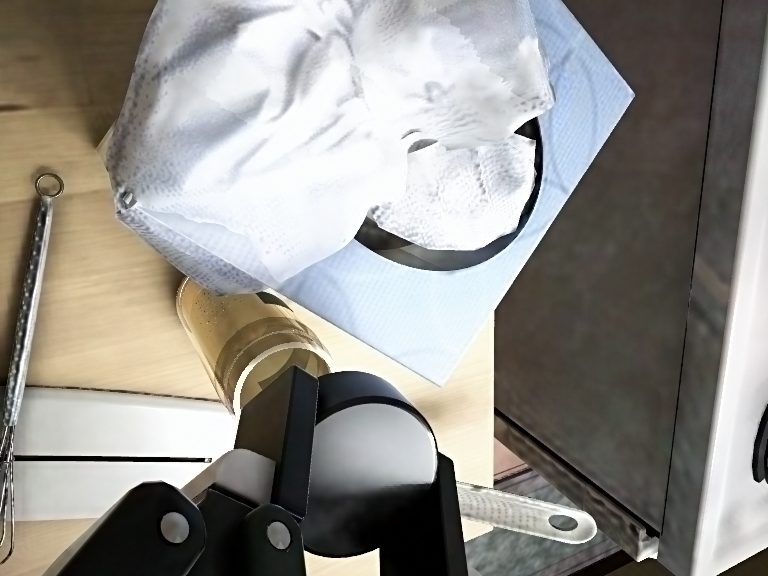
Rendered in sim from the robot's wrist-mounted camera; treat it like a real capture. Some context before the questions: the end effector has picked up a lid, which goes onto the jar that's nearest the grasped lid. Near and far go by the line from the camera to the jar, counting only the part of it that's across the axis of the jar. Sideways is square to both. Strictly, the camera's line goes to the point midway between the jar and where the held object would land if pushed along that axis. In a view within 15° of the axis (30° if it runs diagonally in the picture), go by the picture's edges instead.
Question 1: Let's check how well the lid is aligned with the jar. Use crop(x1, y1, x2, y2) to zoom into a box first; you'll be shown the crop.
crop(150, 226, 500, 576)
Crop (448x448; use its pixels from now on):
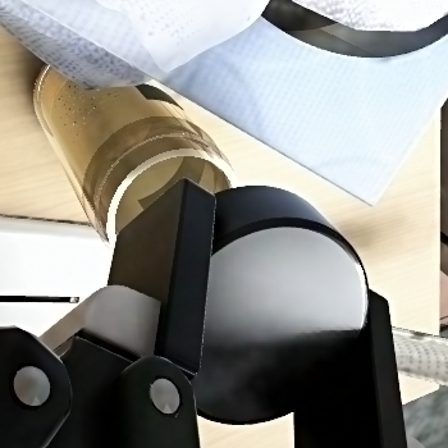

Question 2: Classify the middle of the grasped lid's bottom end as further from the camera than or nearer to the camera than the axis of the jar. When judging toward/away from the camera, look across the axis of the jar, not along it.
Nearer

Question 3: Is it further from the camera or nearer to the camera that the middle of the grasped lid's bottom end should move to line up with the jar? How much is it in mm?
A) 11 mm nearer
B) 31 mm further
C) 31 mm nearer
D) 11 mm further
D

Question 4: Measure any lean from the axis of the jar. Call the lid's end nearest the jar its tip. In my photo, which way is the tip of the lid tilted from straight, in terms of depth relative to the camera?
Away from the camera

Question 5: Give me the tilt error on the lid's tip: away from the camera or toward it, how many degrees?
Away from the camera, 4°
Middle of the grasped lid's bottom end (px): (241, 284)
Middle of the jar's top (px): (177, 214)
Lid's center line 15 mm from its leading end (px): (267, 322)
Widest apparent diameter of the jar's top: 144 px
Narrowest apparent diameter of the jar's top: 119 px
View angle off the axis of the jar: 32°
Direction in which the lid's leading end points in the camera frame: [-0.39, -0.24, 0.89]
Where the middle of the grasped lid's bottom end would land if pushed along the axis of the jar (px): (163, 179)
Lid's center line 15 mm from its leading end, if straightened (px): (272, 325)
